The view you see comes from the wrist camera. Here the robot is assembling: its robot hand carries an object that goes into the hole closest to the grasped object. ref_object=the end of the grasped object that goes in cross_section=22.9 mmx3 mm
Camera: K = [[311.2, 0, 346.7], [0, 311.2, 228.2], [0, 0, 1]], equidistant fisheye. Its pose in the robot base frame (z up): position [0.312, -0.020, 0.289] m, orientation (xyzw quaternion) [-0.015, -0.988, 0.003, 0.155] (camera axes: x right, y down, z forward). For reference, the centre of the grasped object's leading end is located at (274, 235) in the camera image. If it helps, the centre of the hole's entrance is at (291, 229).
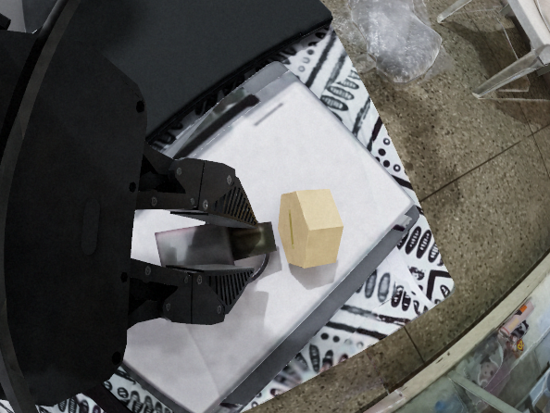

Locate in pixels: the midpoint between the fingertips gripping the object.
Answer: (237, 246)
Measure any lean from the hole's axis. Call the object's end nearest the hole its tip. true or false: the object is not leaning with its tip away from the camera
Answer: false
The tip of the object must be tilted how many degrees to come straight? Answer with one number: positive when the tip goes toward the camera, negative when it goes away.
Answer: +7°
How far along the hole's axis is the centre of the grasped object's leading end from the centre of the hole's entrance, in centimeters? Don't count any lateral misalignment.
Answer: 1.22 cm
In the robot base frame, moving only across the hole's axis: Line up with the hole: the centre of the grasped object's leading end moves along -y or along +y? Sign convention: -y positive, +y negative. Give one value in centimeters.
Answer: 0.35
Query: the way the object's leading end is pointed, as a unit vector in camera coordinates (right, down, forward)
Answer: [0.77, -0.16, 0.62]
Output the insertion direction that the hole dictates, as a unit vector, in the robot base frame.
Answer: [-0.97, -0.08, -0.24]
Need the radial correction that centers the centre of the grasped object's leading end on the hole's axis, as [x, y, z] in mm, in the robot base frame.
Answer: [-1.0, -3.5, 5.2]
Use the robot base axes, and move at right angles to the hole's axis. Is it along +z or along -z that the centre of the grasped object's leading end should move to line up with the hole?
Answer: +z
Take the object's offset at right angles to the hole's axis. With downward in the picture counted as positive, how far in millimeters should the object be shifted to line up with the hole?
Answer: -3.4 mm
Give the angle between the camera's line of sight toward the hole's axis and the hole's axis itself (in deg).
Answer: 69°
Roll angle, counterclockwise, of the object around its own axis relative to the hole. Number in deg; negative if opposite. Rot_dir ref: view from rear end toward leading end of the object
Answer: -2
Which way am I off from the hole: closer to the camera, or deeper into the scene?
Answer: Deeper into the scene.
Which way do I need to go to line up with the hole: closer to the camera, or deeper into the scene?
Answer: Closer to the camera.
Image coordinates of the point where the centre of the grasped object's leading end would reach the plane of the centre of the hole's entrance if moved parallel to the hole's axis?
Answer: (289, 234)
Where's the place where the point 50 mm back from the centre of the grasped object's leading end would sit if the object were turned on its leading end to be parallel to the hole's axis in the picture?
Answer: (208, 244)
